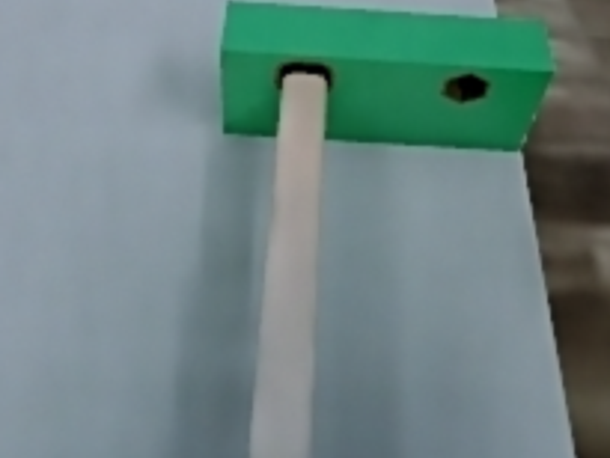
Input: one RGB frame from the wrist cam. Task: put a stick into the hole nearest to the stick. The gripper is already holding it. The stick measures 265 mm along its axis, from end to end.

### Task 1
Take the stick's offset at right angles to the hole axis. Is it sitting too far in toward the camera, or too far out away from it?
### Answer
Too far out away from it
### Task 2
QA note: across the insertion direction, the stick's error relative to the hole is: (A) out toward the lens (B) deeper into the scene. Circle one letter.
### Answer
B
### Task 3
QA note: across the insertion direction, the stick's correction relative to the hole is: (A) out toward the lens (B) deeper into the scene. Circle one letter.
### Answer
A
